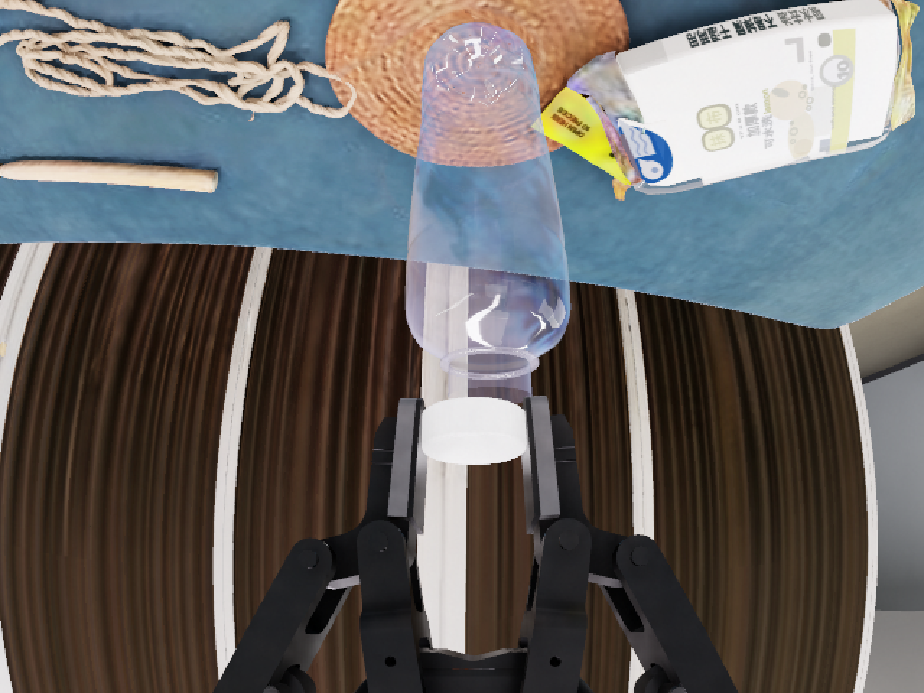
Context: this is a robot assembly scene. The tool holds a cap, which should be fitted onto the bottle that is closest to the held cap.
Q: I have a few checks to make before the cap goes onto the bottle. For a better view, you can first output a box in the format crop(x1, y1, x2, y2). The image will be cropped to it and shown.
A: crop(370, 260, 590, 480)
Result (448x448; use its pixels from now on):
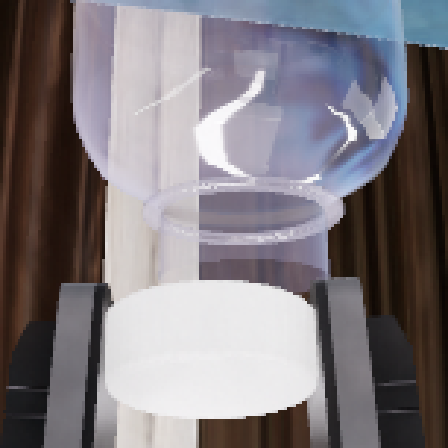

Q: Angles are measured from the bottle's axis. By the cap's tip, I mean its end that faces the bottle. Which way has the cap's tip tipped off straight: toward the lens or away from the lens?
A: Away from the lens, by 11°.

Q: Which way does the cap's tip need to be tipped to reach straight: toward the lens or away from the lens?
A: Toward the lens, by 11°.

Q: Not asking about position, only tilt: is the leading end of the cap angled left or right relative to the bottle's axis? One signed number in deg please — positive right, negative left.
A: 0

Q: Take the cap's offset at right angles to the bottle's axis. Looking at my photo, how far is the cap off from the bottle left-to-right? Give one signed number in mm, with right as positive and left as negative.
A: -4.9 mm

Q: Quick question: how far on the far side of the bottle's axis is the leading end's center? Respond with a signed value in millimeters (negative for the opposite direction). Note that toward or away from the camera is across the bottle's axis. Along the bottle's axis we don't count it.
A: 1.2
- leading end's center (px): (211, 321)
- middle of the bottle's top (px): (243, 218)
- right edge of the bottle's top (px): (343, 216)
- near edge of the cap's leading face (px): (208, 278)
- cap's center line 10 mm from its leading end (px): (211, 386)
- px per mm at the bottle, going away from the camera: 2.0
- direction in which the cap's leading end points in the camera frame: [0.00, -0.86, 0.51]
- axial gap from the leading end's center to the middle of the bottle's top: 15.7 mm
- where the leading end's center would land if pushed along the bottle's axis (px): (210, 220)
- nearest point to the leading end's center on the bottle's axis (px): (244, 320)
